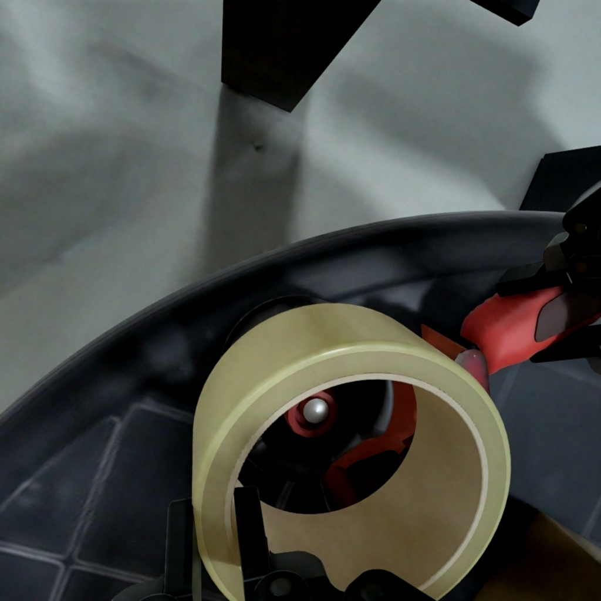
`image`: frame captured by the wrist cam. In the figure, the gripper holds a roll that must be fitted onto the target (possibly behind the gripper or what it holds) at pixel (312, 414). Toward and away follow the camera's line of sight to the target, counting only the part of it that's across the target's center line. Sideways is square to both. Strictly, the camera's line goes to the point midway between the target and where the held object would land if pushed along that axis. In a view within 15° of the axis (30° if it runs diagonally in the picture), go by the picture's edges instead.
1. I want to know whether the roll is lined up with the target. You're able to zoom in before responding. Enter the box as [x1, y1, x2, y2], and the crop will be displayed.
[210, 261, 550, 601]
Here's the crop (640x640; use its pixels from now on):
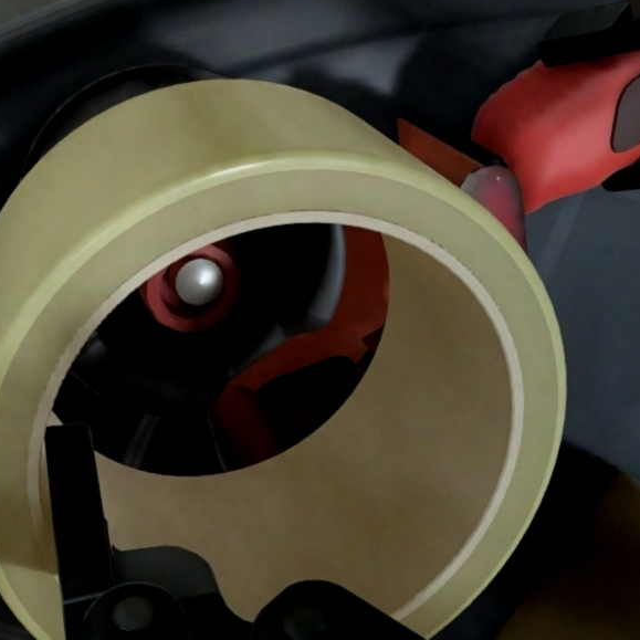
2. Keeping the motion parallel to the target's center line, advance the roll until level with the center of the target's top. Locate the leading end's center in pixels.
(192, 268)
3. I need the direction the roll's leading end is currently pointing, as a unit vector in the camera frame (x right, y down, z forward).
[-0.19, -0.23, 0.95]
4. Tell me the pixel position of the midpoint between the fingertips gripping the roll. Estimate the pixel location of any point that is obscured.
(12, 486)
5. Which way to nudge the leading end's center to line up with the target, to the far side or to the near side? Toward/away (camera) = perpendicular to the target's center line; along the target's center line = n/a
far side
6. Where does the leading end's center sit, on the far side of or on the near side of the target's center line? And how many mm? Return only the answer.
4.5 mm to the near side
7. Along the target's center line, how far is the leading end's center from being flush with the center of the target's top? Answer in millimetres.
22.9 mm
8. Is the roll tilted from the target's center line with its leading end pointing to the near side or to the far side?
near side
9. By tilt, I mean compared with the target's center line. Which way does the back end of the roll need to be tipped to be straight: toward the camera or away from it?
The back end needs to be tipped toward the camera.
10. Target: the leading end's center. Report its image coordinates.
(213, 310)
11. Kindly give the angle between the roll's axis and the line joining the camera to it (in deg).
30.2
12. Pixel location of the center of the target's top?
(193, 288)
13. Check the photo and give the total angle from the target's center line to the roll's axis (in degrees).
3.2
